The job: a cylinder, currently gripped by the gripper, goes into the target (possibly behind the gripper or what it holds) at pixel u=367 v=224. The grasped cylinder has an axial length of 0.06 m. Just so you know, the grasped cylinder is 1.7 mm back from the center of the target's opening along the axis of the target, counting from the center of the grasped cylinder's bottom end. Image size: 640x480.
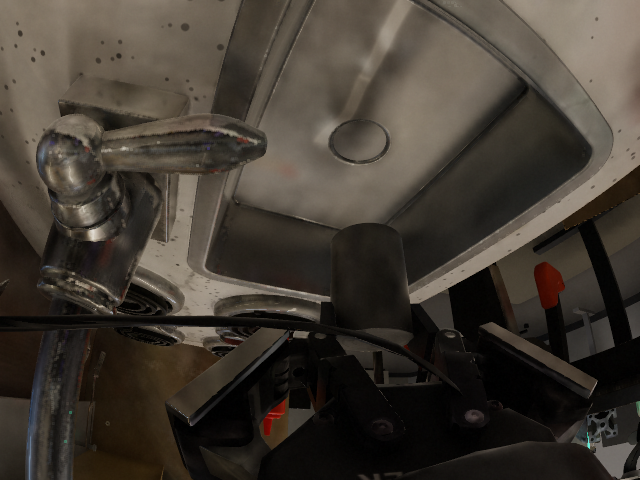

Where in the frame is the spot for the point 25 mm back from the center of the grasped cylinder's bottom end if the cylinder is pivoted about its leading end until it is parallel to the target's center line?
(368, 282)
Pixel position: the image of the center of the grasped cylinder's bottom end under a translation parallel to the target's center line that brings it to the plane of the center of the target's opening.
(366, 242)
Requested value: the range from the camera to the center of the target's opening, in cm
17.3 cm
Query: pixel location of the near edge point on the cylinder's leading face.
(364, 222)
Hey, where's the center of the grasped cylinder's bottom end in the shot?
(366, 244)
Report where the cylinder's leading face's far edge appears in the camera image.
(367, 262)
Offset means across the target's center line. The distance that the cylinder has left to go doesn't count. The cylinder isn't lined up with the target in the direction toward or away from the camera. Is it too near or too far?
Too far
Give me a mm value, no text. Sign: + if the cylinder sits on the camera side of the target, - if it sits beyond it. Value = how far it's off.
-18.9
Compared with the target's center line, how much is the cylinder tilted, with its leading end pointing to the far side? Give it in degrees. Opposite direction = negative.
4
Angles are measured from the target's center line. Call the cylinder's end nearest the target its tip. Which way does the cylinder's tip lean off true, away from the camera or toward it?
Away
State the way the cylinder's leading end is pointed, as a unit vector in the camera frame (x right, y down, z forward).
[0.03, -0.82, 0.57]
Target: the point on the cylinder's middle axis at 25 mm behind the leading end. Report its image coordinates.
(368, 281)
